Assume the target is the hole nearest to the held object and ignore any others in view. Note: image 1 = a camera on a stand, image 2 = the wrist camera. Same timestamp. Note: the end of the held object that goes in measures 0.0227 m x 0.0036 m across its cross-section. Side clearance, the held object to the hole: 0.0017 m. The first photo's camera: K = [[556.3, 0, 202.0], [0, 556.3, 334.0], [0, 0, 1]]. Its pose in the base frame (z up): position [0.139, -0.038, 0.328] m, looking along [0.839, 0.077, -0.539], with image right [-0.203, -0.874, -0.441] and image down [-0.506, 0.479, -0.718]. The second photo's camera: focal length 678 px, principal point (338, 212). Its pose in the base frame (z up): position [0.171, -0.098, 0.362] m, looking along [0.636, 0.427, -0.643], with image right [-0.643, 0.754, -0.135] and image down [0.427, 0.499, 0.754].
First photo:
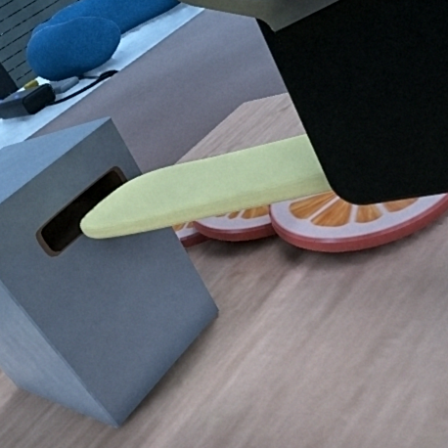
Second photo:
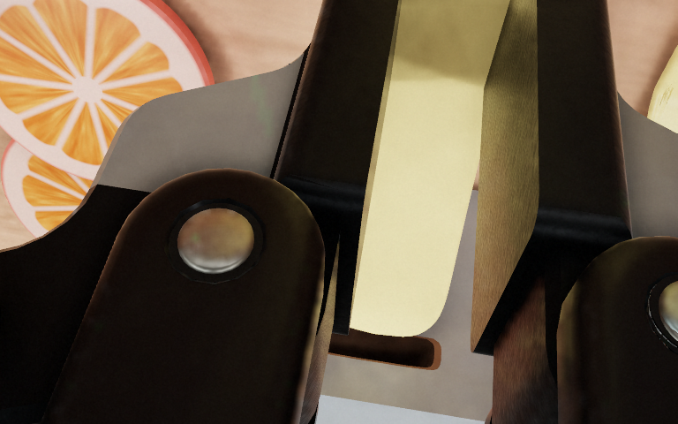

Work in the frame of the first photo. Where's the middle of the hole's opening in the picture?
(85, 210)
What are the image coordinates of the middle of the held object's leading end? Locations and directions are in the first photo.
(101, 208)
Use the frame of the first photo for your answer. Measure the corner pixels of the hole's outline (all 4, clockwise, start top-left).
(37, 230), (113, 166), (128, 191), (55, 255)
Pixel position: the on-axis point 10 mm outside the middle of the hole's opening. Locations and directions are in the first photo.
(109, 208)
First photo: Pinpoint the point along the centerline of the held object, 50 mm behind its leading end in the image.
(263, 168)
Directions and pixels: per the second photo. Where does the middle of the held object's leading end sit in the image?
(376, 328)
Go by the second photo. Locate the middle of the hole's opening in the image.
(372, 345)
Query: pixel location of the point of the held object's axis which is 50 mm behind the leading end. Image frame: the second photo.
(404, 176)
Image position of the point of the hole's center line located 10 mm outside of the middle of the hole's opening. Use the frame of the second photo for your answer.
(378, 320)
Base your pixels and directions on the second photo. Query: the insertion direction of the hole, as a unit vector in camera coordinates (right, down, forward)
[-0.06, 0.64, 0.77]
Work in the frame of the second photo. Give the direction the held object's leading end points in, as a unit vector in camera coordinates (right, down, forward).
[-0.03, 0.58, 0.82]
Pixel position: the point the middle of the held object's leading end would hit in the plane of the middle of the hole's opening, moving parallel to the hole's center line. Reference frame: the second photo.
(373, 345)
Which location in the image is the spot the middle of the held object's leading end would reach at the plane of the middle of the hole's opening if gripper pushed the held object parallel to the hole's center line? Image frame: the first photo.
(85, 210)
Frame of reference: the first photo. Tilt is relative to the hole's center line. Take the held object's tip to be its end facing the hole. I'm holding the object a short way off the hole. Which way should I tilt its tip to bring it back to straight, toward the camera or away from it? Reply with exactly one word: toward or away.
toward
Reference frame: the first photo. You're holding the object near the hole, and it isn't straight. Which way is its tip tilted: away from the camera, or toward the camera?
away
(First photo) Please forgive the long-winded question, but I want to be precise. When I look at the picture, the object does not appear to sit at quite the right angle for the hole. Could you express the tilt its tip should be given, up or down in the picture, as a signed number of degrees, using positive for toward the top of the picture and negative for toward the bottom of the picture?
+5°
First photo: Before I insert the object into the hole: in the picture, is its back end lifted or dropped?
Lifted
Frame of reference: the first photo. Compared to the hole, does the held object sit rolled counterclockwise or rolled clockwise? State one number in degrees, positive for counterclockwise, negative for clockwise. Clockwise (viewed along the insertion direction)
-1
